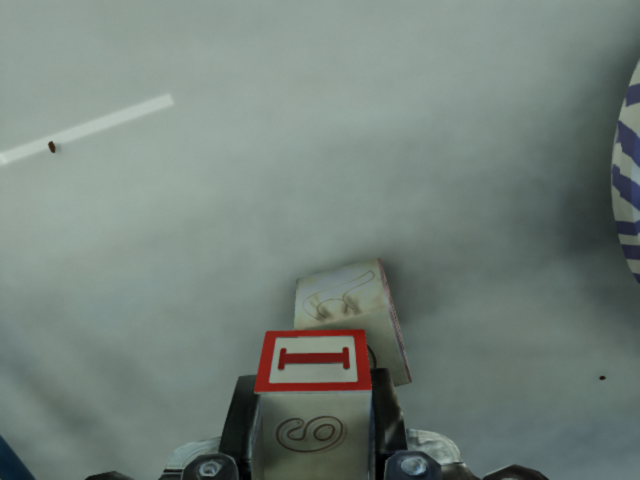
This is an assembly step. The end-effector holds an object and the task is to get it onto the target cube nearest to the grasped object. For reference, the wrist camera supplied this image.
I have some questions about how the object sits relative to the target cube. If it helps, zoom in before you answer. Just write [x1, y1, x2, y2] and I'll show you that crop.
[90, 120, 450, 480]
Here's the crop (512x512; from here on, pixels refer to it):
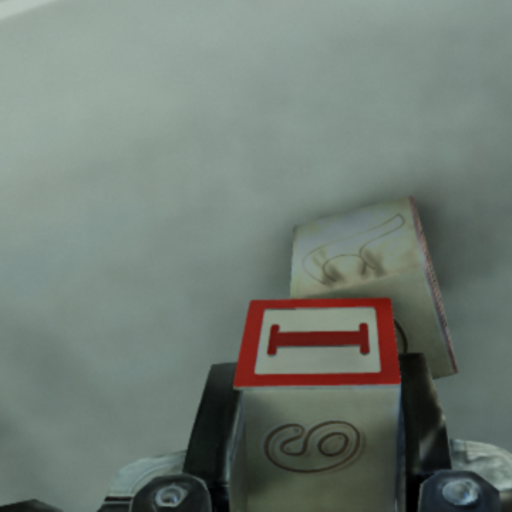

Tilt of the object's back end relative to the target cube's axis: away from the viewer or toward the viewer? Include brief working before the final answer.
If it were straight, the object would be seen about 40° from end-on
It's seen about 35° from end-on
Its back end leans 40 - 35 = 5° toward the viewer, so its leading end points away from the viewer
So: Toward

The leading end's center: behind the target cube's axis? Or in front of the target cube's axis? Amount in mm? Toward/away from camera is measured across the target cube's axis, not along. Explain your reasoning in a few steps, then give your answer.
Leading end at (320, 359), target cube at (376, 338)
Gap along the axis ≈ 2.4 mm
Pushed straight on, it lands at (320, 351)
Its miss has a component of 10.2 px away from the viewer
Scale that way ≈ 3.65 px/mm
Offset = 10.2 / 3.65 = 2.8 mm
So: Behind, 2.8 mm

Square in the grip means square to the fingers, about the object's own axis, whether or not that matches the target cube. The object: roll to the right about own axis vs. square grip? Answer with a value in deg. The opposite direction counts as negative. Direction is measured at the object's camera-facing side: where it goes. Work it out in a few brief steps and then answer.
Across its leading end, its midline runs from (252, 359) to (388, 359)
Square in the fingers, that would run from (252, 360) to (388, 357)
So it's rolled about 2° to the right
So: 2

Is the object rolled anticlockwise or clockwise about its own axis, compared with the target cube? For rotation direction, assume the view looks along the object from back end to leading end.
Clockwise

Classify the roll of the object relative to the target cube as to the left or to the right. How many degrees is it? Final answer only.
Right, 17 deg

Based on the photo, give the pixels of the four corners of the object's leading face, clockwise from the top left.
(249, 297), (390, 297), (386, 417), (254, 416)

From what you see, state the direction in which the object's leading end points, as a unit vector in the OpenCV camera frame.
[0.00, -0.37, 0.93]

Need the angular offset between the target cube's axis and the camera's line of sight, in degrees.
39 deg
